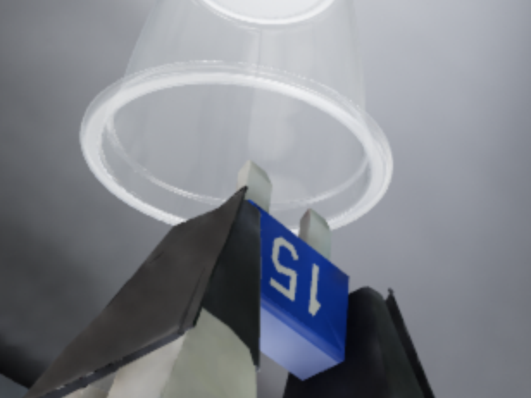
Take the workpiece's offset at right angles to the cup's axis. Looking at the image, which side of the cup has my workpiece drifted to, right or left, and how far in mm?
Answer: Right, 7.7 mm
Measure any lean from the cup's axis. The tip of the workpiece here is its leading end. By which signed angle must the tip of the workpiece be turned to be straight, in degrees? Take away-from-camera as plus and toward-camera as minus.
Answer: -12°
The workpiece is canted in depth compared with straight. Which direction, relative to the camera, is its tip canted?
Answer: Away from the camera
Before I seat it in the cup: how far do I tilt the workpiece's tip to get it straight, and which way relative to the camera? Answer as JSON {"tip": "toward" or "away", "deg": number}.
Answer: {"tip": "toward", "deg": 12}
